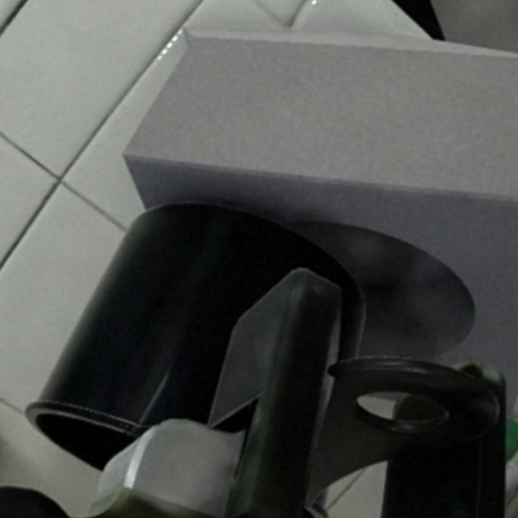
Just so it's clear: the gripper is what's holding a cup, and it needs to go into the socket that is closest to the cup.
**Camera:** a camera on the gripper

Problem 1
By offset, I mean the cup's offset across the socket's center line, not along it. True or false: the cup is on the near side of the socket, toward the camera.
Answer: True

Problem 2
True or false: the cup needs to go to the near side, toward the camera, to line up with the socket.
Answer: False

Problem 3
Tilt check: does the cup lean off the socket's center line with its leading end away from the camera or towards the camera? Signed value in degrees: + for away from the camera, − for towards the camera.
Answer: -2

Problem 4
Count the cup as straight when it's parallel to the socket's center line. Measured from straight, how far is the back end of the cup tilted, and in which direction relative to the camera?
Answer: 2°, away from the camera

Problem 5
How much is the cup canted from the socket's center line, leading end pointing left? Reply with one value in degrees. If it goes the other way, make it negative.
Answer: -1

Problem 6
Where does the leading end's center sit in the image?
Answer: (244, 277)

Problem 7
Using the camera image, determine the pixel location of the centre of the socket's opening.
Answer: (346, 303)

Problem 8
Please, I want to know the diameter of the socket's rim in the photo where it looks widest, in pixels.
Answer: 258 px

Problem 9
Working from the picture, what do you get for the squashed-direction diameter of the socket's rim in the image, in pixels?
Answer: 133 px

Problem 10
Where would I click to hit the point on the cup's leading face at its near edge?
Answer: (255, 209)

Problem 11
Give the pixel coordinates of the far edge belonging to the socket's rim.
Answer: (323, 355)

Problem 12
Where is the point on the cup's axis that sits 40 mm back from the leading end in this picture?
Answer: (198, 405)

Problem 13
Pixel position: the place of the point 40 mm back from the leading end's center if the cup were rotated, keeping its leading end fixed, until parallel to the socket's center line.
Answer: (199, 404)

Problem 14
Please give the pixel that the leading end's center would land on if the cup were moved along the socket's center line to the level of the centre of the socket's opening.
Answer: (248, 267)
